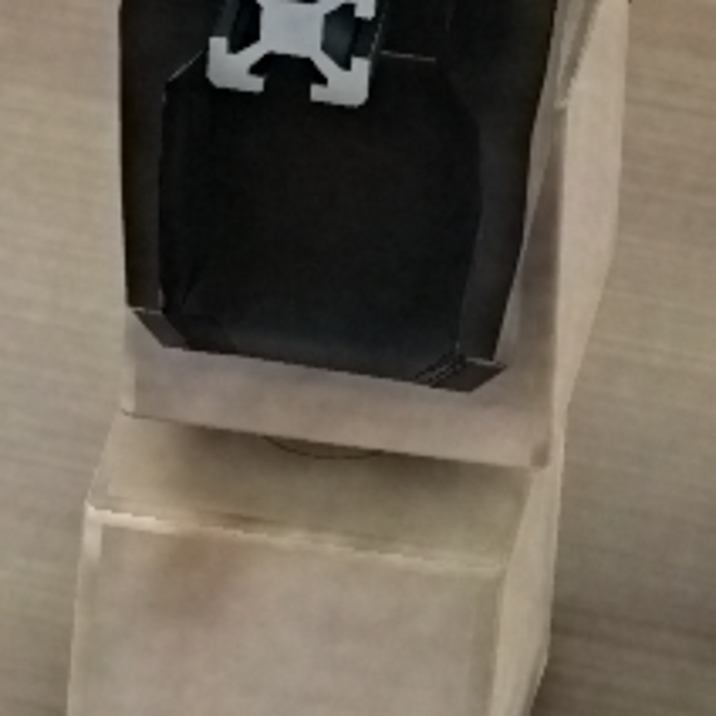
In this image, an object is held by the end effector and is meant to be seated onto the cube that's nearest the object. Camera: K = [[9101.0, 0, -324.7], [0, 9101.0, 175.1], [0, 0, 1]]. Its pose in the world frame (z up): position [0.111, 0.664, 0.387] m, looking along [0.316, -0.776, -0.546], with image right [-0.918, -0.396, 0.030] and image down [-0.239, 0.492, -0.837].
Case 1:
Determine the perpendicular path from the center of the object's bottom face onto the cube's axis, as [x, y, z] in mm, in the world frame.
[1.5, 2.4, 0.0]
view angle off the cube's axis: 56°
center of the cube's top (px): (332, 409)
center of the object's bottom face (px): (370, 329)
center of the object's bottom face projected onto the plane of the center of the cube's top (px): (364, 397)
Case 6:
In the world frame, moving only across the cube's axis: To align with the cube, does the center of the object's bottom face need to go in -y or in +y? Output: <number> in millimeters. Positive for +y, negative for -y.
2.4
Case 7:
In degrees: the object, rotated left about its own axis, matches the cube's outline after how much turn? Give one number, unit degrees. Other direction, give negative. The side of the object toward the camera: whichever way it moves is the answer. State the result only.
0
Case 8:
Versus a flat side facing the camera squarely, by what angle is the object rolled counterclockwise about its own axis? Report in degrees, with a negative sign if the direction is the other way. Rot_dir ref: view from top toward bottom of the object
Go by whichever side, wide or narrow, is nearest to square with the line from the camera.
-7
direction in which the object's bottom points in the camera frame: [-0.02, 0.85, 0.53]
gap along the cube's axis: 5.7 mm
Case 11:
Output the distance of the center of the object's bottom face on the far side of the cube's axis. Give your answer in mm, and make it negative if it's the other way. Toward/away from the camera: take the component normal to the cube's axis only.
1.8
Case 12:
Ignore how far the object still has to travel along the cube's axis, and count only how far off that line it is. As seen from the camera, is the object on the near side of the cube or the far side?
far
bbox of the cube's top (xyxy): [80, 256, 576, 570]
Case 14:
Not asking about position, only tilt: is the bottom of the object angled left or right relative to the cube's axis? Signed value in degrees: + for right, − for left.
1
